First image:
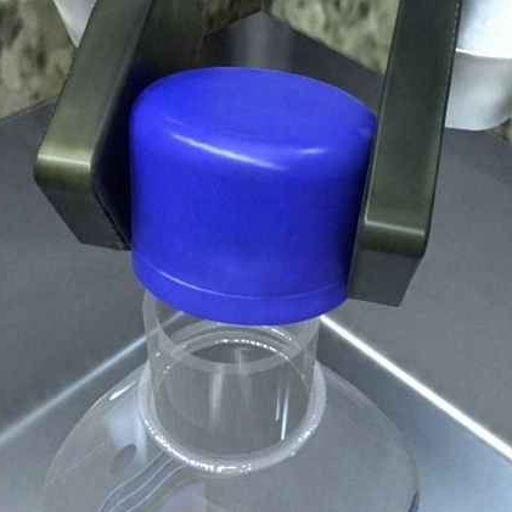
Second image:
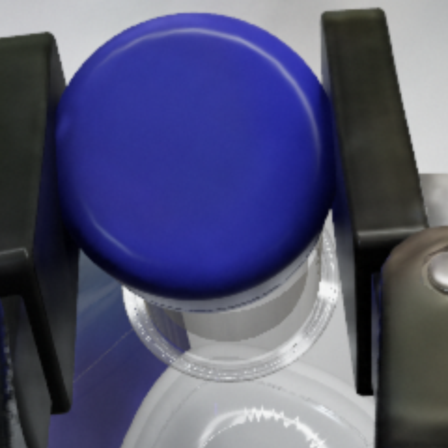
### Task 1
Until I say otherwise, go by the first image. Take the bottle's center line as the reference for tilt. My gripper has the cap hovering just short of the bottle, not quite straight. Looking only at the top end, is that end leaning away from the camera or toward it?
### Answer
Away from the camera.
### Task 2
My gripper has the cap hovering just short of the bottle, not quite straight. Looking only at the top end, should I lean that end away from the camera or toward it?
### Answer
Toward the camera.
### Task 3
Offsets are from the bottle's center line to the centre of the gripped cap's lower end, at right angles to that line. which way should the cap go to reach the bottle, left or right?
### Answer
left
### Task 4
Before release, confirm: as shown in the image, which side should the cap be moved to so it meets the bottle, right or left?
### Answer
Left
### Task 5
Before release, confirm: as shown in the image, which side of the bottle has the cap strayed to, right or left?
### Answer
Right
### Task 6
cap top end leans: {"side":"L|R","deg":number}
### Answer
{"side":"R","deg":2.7}
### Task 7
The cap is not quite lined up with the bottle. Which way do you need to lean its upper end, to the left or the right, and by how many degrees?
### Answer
To the left, 2.7°
